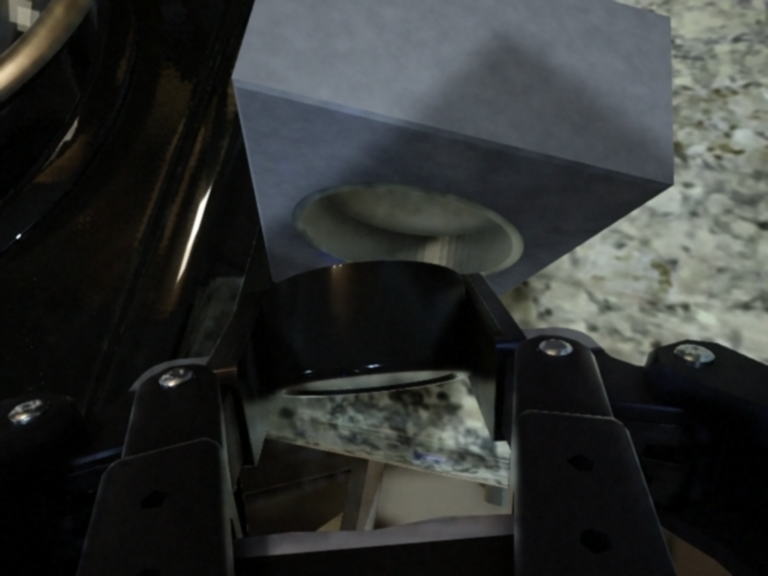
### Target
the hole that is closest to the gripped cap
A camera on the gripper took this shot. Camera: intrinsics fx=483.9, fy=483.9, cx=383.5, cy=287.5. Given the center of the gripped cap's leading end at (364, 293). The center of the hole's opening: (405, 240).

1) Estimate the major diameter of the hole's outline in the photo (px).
213 px
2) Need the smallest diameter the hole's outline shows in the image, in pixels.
83 px
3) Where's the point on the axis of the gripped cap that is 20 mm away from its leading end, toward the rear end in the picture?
(372, 380)
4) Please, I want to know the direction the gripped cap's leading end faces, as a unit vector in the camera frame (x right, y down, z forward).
[-0.10, -0.95, 0.28]
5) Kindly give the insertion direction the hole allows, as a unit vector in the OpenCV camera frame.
[0.16, -0.94, 0.29]
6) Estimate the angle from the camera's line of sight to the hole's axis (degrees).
67°
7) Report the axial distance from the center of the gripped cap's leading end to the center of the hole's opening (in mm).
14.4 mm
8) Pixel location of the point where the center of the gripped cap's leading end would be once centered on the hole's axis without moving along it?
(396, 298)
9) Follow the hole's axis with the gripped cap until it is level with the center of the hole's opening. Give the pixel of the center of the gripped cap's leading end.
(374, 236)
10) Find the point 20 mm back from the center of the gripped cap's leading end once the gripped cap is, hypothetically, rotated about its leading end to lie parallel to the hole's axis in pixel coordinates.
(349, 379)
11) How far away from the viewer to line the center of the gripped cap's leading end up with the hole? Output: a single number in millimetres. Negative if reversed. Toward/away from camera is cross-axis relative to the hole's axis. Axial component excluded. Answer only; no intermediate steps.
-0.7
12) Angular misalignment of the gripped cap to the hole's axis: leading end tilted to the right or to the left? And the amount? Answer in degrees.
left, 15°
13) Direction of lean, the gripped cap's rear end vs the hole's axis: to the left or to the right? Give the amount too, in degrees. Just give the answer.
right, 15°
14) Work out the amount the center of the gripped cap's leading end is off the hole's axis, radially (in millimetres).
7.5 mm
